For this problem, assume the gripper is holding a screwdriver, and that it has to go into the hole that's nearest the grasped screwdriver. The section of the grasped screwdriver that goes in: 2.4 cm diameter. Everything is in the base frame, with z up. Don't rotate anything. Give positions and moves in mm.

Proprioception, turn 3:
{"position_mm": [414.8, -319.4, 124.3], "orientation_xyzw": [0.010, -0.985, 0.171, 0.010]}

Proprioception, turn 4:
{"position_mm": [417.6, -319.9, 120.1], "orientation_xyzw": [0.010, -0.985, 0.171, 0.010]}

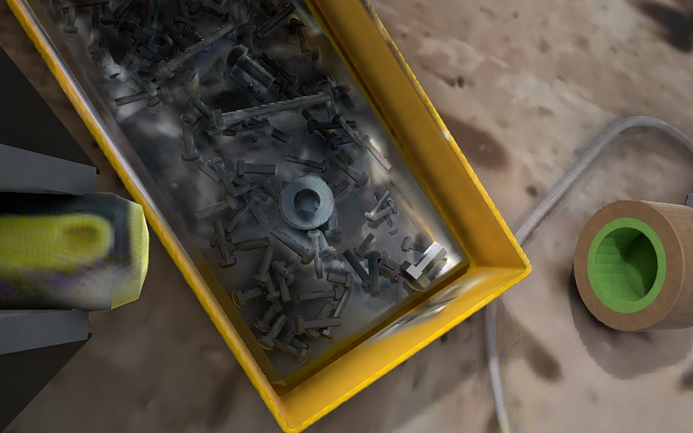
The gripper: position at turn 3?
[414.8, -319.4, 124.3]

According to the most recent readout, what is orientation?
[0.010, -0.985, 0.171, 0.010]

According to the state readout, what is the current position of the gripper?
[417.6, -319.9, 120.1]

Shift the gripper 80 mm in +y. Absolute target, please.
[417.6, -239.9, 120.1]
